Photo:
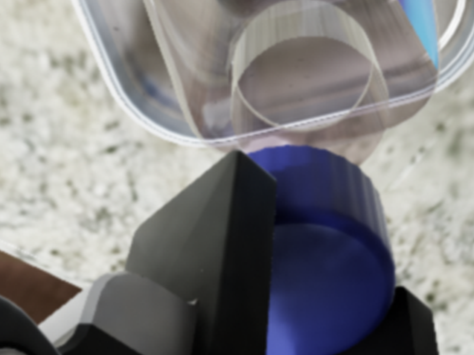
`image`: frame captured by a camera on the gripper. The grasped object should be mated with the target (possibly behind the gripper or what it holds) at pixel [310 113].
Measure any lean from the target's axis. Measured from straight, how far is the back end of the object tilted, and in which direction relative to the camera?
5°, away from the camera
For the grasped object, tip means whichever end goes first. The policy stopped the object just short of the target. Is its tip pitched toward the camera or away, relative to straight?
Its tip is pitched toward the camera.
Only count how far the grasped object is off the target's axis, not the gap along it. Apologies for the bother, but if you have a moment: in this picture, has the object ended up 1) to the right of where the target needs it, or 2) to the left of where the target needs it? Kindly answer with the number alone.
2
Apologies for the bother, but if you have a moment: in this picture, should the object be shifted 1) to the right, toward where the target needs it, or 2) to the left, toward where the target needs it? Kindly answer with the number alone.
1
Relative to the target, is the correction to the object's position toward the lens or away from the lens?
Toward the lens
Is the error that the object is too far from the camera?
Yes
